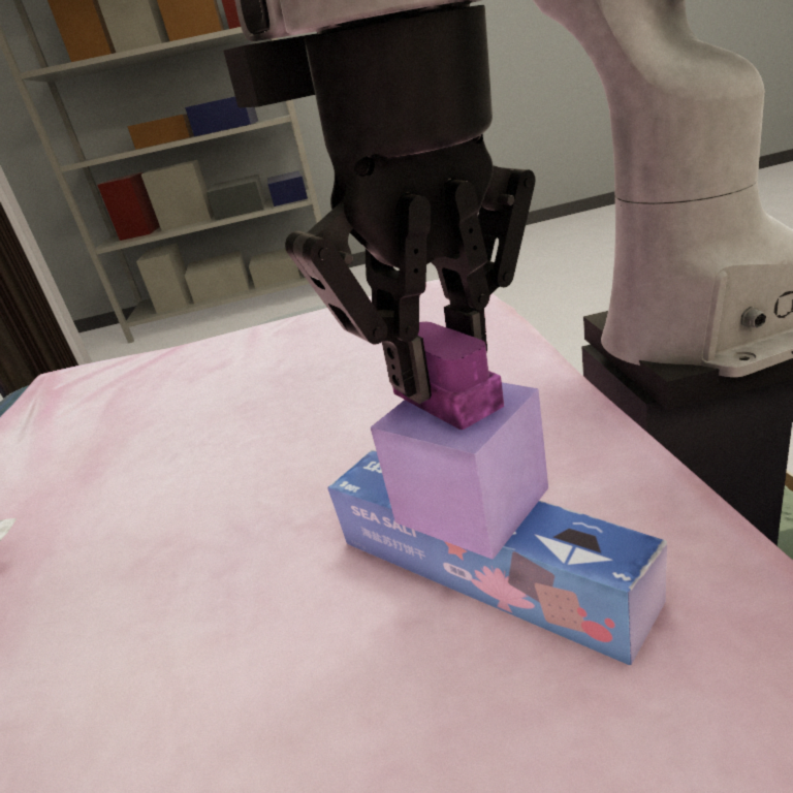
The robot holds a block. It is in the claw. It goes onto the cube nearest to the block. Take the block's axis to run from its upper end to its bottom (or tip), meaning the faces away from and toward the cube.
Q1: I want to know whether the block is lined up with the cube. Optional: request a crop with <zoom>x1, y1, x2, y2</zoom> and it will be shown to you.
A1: <zoom>250, 200, 620, 570</zoom>
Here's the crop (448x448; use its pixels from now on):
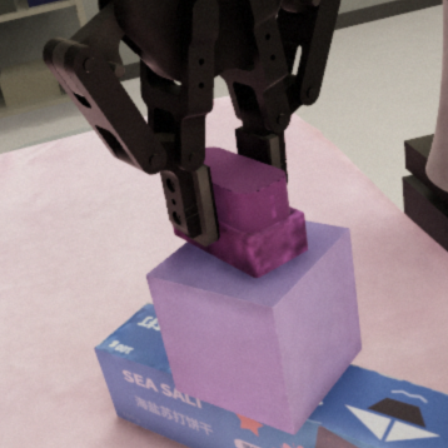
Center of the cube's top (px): (248, 250)
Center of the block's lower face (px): (238, 241)
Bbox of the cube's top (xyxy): [142, 206, 353, 307]
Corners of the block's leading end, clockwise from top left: (173, 234), (222, 209), (310, 249), (256, 279)
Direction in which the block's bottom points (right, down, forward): [0.18, 0.86, 0.48]
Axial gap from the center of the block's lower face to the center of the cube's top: 2.8 mm
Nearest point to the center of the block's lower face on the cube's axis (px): (247, 245)
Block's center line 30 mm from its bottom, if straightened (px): (227, 182)
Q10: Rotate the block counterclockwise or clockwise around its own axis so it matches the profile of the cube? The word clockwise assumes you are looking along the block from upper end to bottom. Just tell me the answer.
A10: Counterclockwise
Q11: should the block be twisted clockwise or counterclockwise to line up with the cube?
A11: counterclockwise
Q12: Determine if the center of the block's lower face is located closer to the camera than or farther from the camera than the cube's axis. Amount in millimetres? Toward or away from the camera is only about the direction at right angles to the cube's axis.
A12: Farther, 5.2 mm
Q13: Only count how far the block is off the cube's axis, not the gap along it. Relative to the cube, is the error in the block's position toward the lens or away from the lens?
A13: Away from the lens
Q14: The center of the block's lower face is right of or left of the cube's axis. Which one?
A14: Left
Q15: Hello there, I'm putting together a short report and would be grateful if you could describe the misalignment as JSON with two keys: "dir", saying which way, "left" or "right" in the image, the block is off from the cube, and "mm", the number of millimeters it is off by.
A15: {"dir": "left", "mm": 4.0}
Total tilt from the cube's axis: 2°
